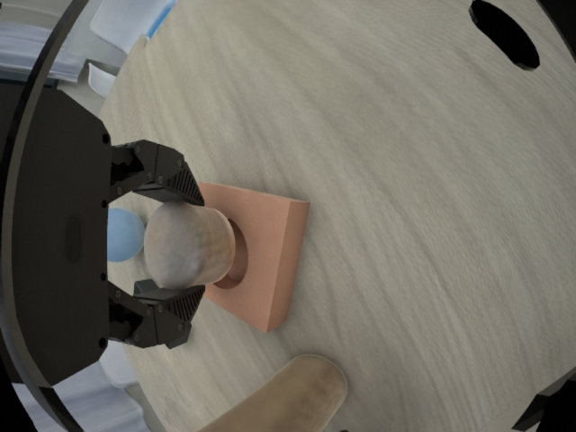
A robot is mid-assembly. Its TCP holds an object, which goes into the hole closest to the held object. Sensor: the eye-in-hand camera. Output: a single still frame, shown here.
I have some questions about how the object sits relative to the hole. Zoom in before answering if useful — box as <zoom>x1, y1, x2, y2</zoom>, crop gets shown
<zoom>130, 190, 310, 370</zoom>
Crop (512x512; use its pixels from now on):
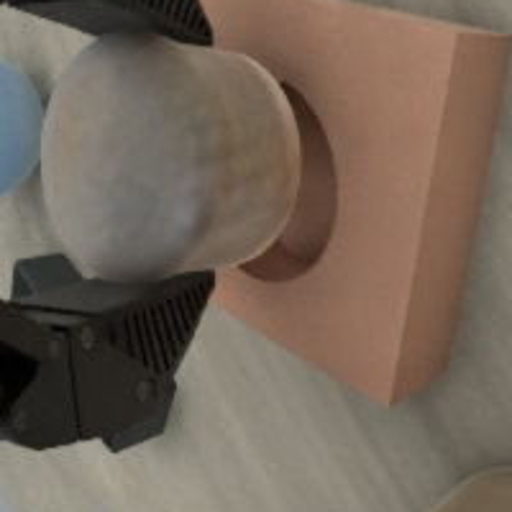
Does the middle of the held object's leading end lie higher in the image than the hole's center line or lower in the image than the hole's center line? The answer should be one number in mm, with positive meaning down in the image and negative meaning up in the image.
-7.9
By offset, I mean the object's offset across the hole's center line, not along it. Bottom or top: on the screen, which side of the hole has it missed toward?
top
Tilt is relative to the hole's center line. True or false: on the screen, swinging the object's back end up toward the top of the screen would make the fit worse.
True
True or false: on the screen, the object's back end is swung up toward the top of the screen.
True
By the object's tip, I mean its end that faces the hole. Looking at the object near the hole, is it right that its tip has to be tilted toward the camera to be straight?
Yes
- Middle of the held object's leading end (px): (216, 158)
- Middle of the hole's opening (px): (257, 179)
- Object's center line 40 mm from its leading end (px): (114, 156)
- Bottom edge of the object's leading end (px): (227, 266)
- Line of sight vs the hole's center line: 48.1 degrees
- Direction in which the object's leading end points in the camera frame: [0.40, 0.10, 0.91]
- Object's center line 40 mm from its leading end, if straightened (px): (101, 172)
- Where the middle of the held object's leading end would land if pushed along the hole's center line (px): (256, 153)
